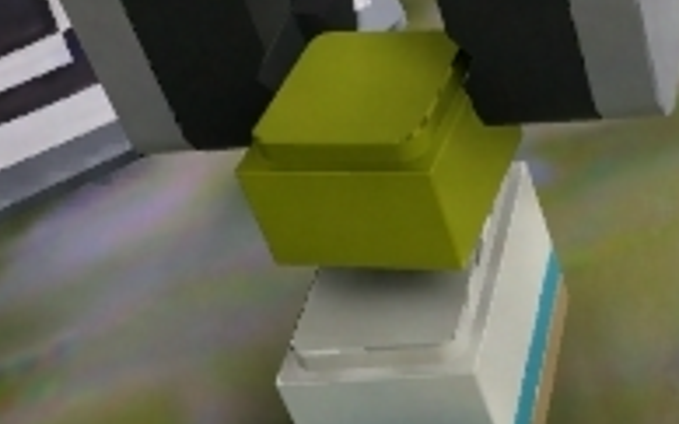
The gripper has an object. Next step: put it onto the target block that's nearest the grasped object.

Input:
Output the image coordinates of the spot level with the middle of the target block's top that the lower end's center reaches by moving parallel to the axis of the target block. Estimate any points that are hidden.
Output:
(414, 227)

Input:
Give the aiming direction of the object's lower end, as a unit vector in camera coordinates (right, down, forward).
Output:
[0.21, 0.79, 0.57]

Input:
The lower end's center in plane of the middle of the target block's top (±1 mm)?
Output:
No

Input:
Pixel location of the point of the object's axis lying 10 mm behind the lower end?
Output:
(367, 98)

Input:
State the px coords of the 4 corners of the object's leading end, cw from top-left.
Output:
(350, 133), (524, 133), (464, 271), (275, 265)

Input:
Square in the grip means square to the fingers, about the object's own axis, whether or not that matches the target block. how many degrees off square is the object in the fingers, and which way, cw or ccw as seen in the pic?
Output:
7° cw

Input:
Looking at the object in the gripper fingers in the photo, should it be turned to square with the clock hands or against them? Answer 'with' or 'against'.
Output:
against

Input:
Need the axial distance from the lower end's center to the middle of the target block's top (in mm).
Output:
3 mm

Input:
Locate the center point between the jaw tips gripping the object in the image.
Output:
(425, 101)

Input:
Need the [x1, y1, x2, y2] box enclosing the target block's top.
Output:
[281, 152, 506, 355]

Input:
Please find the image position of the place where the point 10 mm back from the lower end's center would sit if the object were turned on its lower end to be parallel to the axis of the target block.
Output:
(365, 98)

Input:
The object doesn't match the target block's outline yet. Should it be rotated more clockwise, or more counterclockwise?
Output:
It should be rotated more counterclockwise.

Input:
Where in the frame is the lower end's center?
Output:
(403, 197)

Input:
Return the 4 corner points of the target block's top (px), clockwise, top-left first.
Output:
(352, 166), (506, 152), (456, 344), (281, 355)

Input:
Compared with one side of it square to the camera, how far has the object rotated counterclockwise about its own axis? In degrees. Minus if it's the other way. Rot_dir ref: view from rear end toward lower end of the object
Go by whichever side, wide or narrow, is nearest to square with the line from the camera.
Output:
-33

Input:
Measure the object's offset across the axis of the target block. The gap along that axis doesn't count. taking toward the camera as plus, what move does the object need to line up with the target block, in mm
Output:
+2 mm

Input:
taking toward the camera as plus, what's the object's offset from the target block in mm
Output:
-2 mm

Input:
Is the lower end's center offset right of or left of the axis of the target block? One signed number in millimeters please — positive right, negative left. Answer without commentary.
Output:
+2

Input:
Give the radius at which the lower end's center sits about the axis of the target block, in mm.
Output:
2 mm
